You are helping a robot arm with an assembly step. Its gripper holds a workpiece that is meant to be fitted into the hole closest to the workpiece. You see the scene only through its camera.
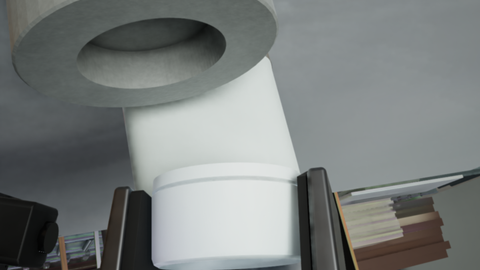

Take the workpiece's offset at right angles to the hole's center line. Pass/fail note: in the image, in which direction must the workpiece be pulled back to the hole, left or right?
Left

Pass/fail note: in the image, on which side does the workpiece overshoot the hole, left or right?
Right

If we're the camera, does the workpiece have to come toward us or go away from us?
toward us

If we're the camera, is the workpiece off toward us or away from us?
away from us

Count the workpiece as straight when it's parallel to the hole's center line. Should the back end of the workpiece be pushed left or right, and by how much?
Right, 10°

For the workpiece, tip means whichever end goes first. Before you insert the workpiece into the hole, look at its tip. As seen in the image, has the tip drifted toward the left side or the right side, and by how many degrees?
The right side, 10 degrees
